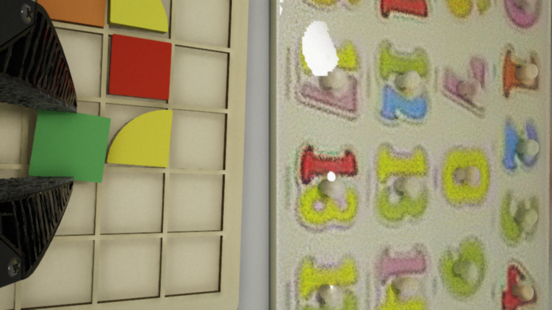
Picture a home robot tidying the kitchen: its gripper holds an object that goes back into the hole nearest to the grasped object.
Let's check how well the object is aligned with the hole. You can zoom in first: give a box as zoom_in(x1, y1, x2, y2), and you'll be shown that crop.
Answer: zoom_in(0, 60, 180, 240)
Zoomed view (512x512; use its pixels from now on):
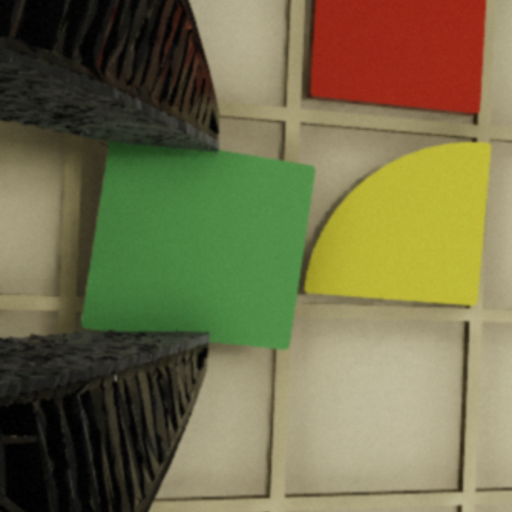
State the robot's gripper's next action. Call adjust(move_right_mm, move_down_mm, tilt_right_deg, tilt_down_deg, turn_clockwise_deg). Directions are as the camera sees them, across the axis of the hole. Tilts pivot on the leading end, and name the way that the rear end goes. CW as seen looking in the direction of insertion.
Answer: adjust(-1.0, -5.8, -1, 0, -6)
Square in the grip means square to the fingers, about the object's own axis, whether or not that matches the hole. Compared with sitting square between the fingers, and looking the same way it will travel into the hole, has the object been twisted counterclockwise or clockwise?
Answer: clockwise
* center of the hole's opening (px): (184, 206)
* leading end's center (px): (199, 244)
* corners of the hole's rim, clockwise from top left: (83, 102), (287, 120), (278, 303), (74, 297)
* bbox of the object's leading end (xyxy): [80, 134, 310, 348]
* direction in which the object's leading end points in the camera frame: [-0.47, -0.01, 0.88]
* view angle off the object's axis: 5 degrees
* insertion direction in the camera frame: [-0.46, -0.01, 0.89]
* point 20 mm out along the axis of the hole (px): (194, 201)
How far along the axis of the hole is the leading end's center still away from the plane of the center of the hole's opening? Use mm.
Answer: Unclear when looking along the axis: about 2 to 25 mm. A side view would settle it.
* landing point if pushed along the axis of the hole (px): (191, 244)
